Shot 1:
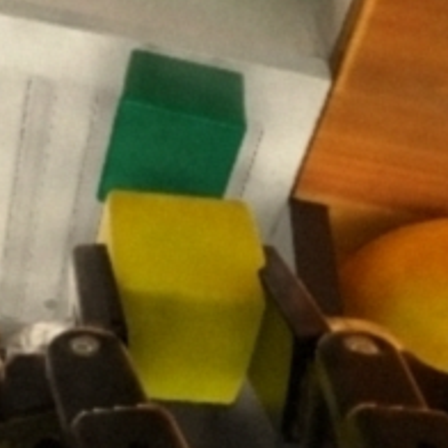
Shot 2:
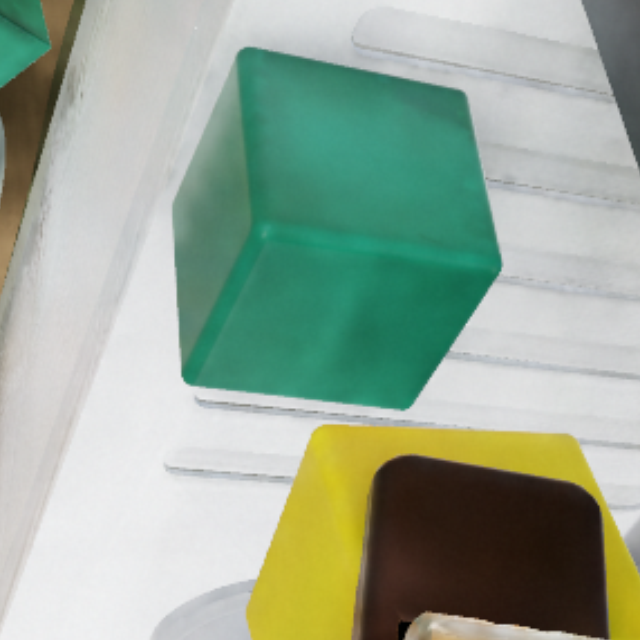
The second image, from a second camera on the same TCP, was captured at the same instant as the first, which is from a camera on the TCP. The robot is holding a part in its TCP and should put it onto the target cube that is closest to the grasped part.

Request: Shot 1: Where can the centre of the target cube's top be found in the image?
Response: (168, 168)
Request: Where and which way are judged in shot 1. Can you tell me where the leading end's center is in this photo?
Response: (163, 247)
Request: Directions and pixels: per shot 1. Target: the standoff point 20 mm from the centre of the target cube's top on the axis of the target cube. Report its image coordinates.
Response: (163, 217)
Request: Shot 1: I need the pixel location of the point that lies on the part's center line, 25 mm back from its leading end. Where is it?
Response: (178, 335)
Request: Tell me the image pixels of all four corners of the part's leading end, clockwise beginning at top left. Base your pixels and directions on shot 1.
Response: (108, 184), (250, 198), (212, 302), (84, 291)
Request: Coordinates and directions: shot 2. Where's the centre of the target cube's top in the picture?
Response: (342, 332)
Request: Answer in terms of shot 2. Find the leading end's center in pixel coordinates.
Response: (407, 519)
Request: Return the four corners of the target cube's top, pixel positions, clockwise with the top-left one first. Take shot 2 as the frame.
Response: (260, 230), (509, 268), (411, 417), (181, 393)
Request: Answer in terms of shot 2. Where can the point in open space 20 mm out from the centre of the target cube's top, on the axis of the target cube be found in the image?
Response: (365, 479)
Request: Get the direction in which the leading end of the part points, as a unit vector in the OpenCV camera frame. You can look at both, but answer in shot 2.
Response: [-0.30, -0.67, 0.68]
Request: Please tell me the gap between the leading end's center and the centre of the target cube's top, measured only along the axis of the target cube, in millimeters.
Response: 25.5 mm
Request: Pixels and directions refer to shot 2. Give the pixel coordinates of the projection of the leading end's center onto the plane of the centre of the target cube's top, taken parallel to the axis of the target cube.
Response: (374, 328)
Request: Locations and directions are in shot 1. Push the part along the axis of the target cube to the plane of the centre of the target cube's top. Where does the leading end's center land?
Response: (170, 181)
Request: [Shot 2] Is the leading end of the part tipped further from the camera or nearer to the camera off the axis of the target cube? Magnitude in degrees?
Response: Further, 9°
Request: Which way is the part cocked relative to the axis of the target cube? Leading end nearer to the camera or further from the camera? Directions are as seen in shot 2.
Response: Further
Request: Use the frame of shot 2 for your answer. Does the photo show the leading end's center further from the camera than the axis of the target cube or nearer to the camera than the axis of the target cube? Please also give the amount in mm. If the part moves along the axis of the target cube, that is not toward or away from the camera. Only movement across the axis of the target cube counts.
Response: Further, 0.4 mm
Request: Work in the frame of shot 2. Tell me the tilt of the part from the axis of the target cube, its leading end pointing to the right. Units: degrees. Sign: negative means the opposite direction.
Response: -7
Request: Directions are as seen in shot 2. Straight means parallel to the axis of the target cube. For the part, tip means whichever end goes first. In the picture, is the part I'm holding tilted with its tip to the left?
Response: Yes
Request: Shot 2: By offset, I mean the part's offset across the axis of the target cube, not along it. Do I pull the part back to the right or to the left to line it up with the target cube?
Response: left
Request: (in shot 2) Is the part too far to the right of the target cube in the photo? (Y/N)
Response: Y
